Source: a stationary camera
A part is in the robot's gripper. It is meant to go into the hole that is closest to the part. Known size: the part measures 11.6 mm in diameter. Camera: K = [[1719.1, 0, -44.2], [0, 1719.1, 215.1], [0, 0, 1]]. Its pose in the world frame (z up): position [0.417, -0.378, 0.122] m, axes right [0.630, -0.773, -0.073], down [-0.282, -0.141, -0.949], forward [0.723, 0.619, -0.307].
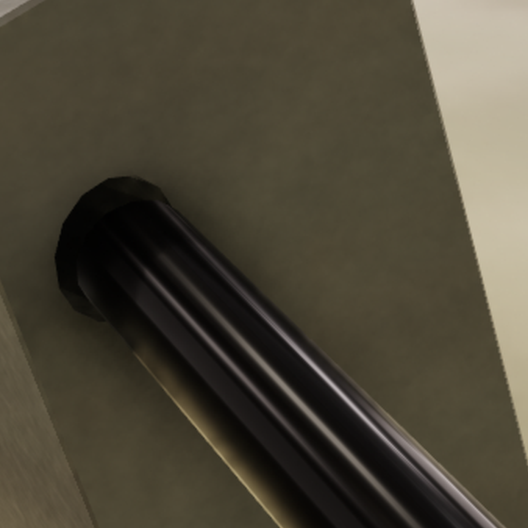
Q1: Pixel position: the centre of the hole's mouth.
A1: (117, 249)
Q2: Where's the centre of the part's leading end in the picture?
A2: (134, 256)
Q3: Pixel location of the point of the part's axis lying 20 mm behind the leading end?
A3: (236, 366)
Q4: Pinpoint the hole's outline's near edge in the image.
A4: (61, 225)
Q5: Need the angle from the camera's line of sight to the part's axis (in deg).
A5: 37.6
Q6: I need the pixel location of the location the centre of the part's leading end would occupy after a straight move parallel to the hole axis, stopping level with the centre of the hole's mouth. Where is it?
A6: (122, 252)
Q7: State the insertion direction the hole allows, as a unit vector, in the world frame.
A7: [0.34, 0.94, 0.00]
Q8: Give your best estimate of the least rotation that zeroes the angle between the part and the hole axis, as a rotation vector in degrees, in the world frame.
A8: [-9, 3, 12]
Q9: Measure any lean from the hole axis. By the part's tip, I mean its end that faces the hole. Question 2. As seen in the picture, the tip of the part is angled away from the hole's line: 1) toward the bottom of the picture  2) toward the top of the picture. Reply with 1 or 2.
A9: 2
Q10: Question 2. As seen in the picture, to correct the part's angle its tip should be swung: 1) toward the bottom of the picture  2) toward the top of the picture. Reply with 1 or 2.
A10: 1
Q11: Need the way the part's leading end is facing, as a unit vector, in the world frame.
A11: [0.52, 0.84, 0.17]
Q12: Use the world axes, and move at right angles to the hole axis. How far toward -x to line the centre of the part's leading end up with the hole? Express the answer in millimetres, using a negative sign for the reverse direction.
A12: 0.5
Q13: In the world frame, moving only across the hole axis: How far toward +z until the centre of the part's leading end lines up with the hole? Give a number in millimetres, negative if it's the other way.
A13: 0.4
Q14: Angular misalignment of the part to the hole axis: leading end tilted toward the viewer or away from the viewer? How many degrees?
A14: 5.0° away
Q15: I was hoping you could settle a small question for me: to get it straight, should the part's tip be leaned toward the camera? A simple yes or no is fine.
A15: Yes
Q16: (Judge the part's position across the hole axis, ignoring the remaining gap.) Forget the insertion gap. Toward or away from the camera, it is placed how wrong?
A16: Too far away from the camera
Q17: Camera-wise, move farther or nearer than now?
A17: Nearer
